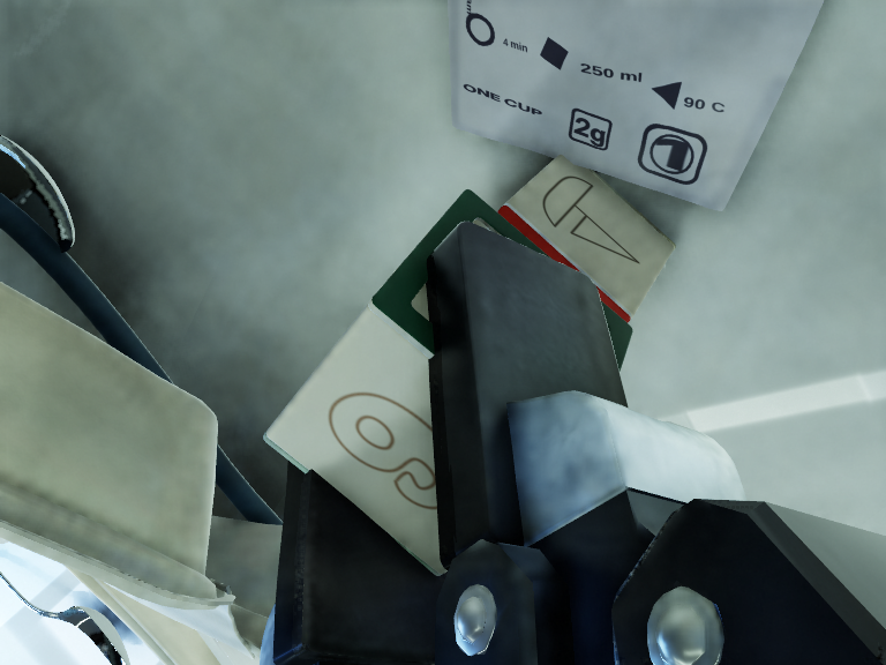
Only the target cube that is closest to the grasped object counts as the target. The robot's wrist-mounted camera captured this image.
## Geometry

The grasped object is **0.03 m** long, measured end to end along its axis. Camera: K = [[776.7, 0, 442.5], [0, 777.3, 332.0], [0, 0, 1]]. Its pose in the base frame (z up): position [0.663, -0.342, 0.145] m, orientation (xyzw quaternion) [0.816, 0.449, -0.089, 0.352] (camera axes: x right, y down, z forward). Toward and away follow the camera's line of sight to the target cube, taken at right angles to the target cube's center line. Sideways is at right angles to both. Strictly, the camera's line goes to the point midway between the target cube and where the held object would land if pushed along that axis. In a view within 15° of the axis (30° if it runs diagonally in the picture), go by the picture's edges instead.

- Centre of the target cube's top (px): (520,309)
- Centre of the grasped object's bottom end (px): (489,321)
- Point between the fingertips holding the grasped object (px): (430,336)
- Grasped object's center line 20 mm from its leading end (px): (439,404)
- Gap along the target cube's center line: 2.59 cm
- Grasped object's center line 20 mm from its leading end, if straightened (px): (423,398)
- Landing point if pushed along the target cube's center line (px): (552,248)
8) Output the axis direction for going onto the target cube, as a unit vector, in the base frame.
[0.00, 0.00, -1.00]
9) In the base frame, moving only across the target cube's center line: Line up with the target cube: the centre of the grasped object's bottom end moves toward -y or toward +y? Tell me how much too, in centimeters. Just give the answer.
1.29 cm -y
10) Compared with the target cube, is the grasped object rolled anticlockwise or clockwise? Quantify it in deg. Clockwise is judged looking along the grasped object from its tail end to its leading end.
1° clockwise
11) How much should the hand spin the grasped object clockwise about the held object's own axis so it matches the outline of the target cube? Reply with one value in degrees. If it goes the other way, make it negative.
-1
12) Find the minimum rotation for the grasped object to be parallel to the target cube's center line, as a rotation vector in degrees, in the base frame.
[4, -5, 0]
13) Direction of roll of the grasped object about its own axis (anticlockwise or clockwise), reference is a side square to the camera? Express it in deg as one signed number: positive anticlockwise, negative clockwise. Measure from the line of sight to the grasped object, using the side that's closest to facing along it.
-11
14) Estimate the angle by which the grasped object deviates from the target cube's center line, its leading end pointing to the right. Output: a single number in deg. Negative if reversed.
-6
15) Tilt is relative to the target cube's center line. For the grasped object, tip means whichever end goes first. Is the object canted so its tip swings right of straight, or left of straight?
Left
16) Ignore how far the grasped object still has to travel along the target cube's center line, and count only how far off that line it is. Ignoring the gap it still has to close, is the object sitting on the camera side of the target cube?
Yes
